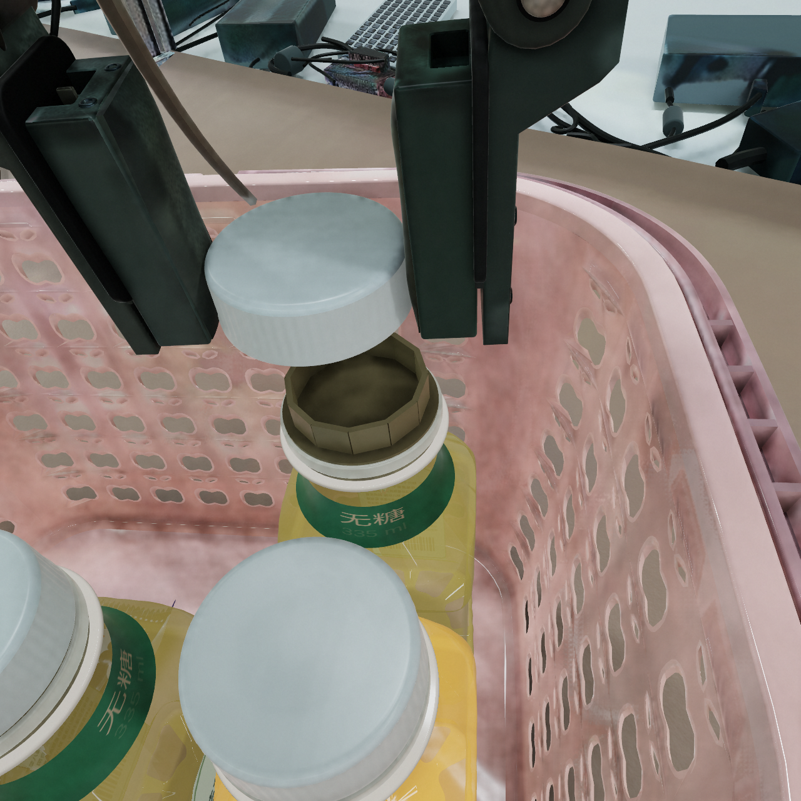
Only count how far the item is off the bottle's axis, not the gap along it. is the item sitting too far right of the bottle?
no
